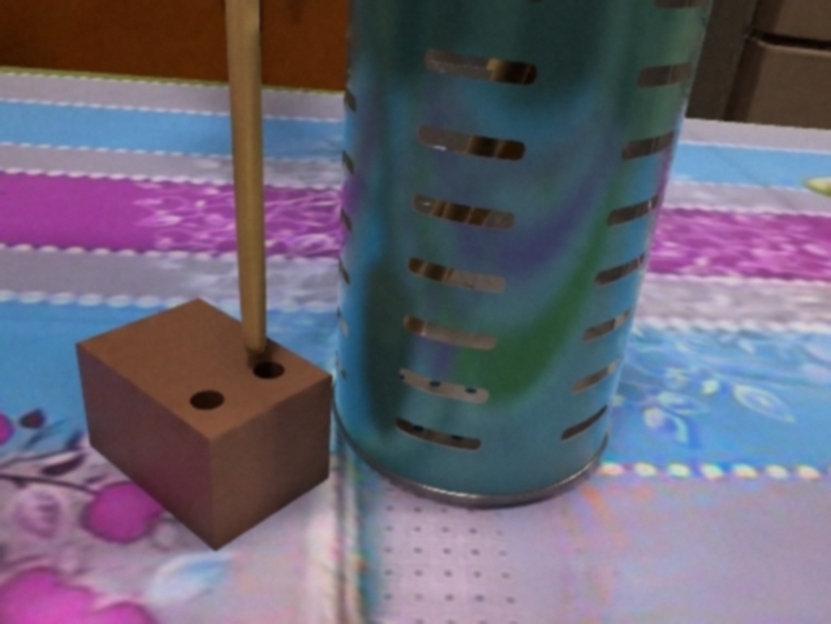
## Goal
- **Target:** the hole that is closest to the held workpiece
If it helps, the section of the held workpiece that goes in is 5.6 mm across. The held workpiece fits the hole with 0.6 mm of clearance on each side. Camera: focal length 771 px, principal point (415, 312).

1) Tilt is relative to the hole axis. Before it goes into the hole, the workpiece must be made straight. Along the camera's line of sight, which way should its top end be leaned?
Toward the camera
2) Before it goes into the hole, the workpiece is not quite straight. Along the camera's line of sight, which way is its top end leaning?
Away from the camera
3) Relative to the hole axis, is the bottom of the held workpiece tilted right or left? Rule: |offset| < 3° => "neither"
neither
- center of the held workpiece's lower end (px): (254, 353)
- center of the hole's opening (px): (268, 370)
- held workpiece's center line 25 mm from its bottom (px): (250, 237)
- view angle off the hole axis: 57°
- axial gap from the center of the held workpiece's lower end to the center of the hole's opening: 3.7 mm
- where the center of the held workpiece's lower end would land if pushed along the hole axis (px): (255, 368)
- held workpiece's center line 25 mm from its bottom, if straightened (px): (253, 246)
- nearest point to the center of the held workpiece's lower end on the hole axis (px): (268, 355)
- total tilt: 13°
